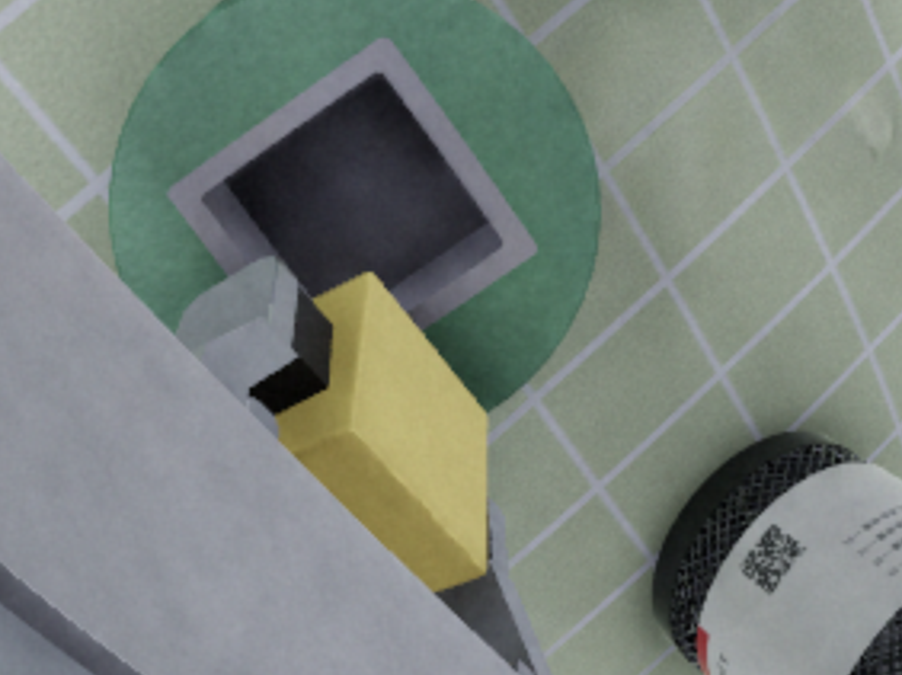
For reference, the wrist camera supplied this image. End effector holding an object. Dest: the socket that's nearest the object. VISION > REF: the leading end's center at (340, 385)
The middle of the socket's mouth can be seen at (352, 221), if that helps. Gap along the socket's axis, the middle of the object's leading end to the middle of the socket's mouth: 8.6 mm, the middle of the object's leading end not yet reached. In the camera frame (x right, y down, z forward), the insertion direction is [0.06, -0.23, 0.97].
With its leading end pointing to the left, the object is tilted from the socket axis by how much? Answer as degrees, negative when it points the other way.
-1
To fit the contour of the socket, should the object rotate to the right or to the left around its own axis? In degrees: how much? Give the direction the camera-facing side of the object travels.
left, 2°
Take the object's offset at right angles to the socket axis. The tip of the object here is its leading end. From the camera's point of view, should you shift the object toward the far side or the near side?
The near side
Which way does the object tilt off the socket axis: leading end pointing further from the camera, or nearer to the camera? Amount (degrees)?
nearer, 21°
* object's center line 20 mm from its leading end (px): (324, 476)
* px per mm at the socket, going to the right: 6.3
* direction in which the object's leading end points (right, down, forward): [0.13, -0.56, 0.82]
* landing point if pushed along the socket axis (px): (343, 366)
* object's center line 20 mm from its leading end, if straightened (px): (333, 435)
